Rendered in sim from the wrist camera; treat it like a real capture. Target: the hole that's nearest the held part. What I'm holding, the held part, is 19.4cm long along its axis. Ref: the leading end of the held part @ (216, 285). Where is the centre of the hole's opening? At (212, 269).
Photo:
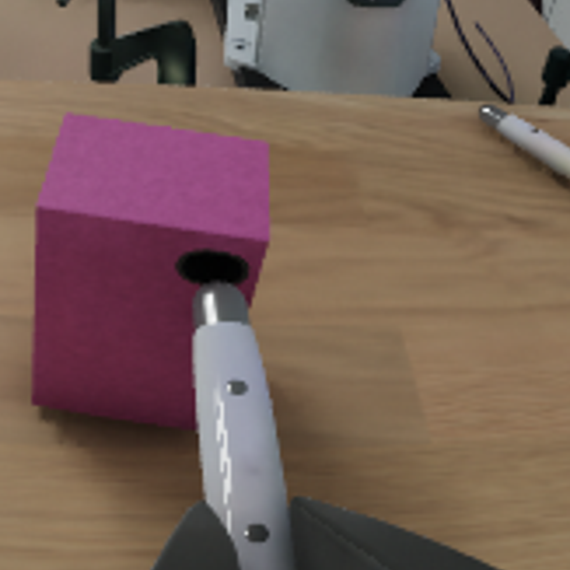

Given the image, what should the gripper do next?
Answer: Tilt the held part's tail end 9° left, pivoting on its leading end. Shift the held part 1.1 mm left and 5.0 mm away from the camera. Then push it straight in.
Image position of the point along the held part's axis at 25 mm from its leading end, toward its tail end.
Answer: (228, 370)
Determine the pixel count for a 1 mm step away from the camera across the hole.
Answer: 2.9
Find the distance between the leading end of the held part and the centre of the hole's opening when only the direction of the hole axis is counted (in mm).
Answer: 10.3
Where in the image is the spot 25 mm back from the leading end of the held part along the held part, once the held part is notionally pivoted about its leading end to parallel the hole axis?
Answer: (210, 371)
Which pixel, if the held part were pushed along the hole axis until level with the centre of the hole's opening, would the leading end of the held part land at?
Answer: (218, 254)
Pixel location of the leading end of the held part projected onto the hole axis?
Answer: (210, 300)
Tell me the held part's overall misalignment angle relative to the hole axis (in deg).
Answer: 9
